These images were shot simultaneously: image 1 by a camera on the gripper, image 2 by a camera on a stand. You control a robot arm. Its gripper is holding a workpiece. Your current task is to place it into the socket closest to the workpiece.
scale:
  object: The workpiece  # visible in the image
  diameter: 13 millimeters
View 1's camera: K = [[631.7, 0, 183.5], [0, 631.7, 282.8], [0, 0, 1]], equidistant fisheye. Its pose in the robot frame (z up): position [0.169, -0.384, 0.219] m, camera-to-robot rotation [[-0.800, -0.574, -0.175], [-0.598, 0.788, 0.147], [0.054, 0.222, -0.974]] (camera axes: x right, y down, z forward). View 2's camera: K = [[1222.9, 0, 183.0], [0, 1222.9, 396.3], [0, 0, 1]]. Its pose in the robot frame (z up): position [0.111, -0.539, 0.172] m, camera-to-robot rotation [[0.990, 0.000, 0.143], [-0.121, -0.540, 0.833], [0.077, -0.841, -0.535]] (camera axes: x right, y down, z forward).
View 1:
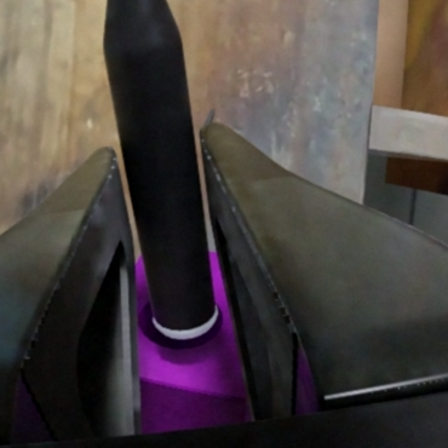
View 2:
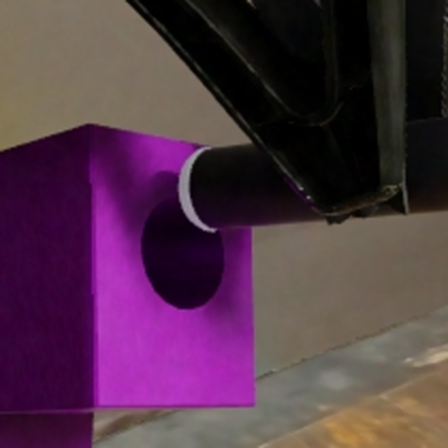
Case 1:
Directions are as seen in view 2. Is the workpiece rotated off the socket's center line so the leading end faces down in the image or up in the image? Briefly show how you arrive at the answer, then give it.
Leading end at (197, 190)
30 mm back along its center line: (357, 173)
If it were straight, that would be at (342, 158)
The difference has a component of 17.8 px down in the image
At about 7.08 px/mm, that's 17.8 / 7.08 = 2.5 mm
Its tail end leans asin(2.5 / 30) = 5° that way, so its leading end points up in the image
Answer: up
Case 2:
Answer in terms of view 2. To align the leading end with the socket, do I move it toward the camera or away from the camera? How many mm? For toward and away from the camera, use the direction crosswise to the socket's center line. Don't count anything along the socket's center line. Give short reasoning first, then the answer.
View 2: leading end at (197, 190), socket at (184, 253)
View 1: leading end at (186, 323), socket at (180, 318)
Let g be the gap along the axis, d the offset away from view 2's camera, and s the offset downward in view 2
s ≈ -9.5 mm
In view 2 it looks 3.7 mm out along the axis: 0.69 g + 0.72 d + 0.02 s = 3.7
In view 1 it looks 1.1 mm across the axis (right is positive): -1.0 d + 0.08 s = 1.1
Solving: g = 7.6 mm, d = -1.9 mm
Answer: away, 1.9 mm
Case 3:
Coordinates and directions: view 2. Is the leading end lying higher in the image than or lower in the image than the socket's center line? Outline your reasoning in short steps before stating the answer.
Leading end at (197, 190), socket at (184, 253)
Gap along the axis ≈ 7.7 mm
Pushed straight in, it lands at (165, 198)
Its miss has a component of 57.8 px up in the image
Scale that way ≈ 6.1 px/mm
Offset = 57.8 / 6.1 = 9.5 mm
Answer: higher
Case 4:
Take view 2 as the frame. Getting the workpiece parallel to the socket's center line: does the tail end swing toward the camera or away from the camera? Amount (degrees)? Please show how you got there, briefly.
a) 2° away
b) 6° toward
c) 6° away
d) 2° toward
If it were straight, the workpiece would be seen about 45° from end-on
It's seen about 51° from end-on
Its tail end leans 51 - 45 = 6° away from the camera, so its leading end points toward the camera
Answer: b
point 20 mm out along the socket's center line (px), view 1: (178, 247)
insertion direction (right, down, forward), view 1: [0.02, 0.75, 0.66]
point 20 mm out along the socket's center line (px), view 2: (272, 238)
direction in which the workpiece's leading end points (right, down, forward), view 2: [-0.76, -0.03, 0.65]
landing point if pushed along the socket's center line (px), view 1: (187, 349)
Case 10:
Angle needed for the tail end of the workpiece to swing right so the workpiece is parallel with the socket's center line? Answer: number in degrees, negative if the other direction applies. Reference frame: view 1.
6
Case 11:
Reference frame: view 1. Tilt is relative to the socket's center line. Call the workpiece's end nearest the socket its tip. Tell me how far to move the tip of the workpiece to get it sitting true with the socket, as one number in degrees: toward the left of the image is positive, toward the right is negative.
6°
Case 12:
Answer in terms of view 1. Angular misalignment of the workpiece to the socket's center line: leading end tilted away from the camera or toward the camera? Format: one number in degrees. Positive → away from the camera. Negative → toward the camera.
-5
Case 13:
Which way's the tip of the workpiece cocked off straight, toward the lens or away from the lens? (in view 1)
Toward
